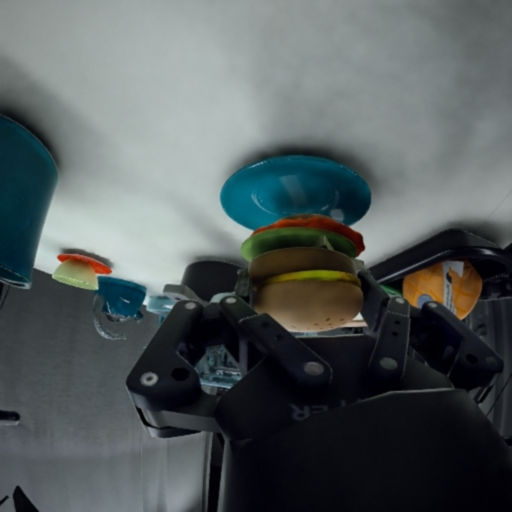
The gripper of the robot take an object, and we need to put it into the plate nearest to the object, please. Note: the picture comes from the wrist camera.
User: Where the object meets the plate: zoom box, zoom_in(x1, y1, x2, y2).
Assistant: zoom_in(170, 130, 440, 400)
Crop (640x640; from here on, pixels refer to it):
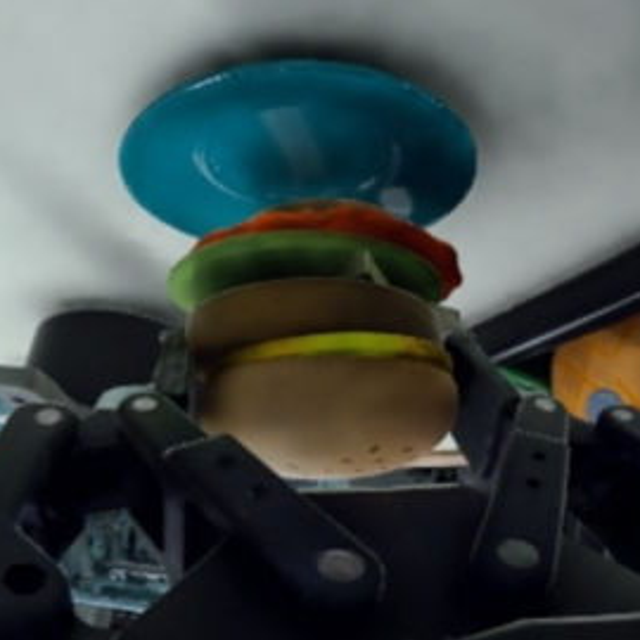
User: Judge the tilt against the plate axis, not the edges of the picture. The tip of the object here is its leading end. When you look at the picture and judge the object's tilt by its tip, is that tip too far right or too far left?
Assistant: The tip is too far left.
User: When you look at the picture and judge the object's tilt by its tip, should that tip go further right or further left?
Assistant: The tip should go further right.
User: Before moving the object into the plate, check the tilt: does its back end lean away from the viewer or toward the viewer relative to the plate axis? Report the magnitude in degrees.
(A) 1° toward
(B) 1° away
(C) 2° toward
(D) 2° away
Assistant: C
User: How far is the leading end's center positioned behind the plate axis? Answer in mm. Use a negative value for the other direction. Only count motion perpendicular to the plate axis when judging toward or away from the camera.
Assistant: 11.8
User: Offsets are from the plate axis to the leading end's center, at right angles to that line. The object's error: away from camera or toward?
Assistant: Away from the camera.
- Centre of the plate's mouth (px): x=297, y=183
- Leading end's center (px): x=321, y=239
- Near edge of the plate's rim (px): x=290, y=73
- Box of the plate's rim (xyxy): [127, 74, 467, 252]
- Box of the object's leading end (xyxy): [234, 194, 407, 273]
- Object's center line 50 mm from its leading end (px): x=326, y=413
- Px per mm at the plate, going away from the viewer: 1.8
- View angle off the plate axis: 60°
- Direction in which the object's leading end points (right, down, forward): [0.04, -0.93, 0.37]
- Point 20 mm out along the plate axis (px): x=297, y=249
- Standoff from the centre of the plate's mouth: 11.5 mm
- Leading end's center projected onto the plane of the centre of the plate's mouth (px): x=320, y=203
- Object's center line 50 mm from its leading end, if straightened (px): x=320, y=414
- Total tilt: 3°
